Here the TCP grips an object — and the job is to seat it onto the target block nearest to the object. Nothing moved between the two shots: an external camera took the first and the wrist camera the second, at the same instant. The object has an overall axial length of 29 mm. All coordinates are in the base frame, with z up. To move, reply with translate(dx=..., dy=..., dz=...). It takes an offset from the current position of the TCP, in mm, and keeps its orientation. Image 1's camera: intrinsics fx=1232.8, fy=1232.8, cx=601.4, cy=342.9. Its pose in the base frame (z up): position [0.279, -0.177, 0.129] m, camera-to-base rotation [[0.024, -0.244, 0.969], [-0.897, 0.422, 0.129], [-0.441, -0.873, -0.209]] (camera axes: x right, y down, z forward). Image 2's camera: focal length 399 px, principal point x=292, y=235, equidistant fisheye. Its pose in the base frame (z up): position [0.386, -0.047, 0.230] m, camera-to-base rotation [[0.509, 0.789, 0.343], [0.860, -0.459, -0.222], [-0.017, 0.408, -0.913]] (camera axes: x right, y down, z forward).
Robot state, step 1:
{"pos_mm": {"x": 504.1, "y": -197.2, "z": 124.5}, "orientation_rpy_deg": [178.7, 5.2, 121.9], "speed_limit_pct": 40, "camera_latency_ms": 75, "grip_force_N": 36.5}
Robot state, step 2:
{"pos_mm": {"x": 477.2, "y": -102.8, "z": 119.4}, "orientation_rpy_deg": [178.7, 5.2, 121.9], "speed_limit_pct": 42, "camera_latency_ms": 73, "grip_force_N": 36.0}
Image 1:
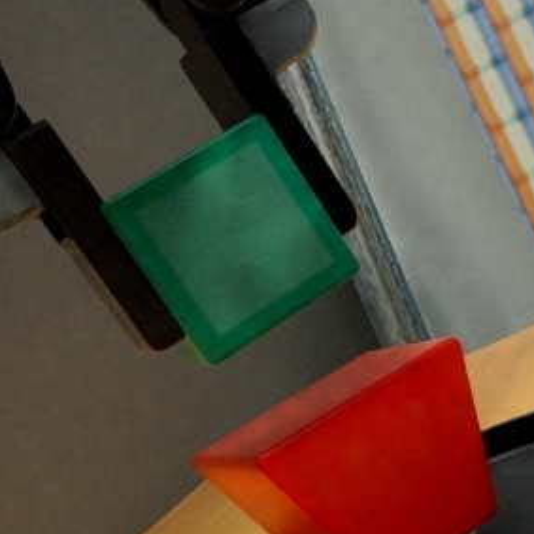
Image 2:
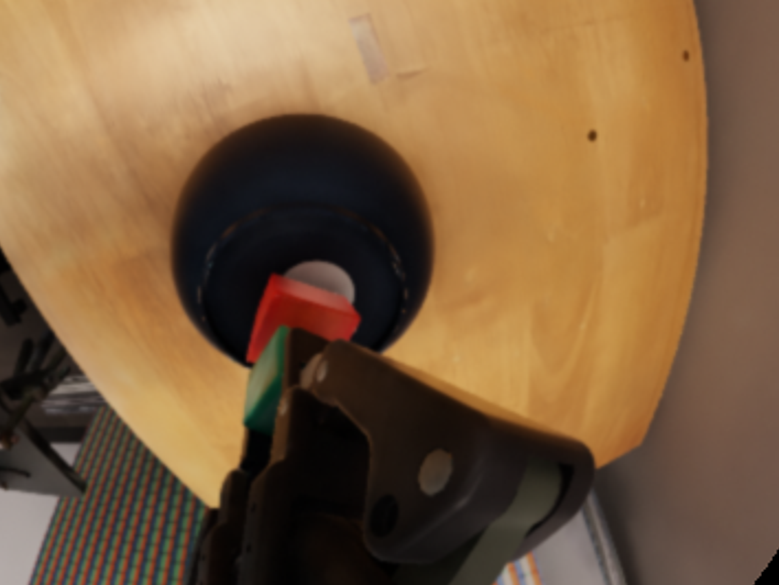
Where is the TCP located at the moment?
{"x": 477.2, "y": -102.8, "z": 119.4}
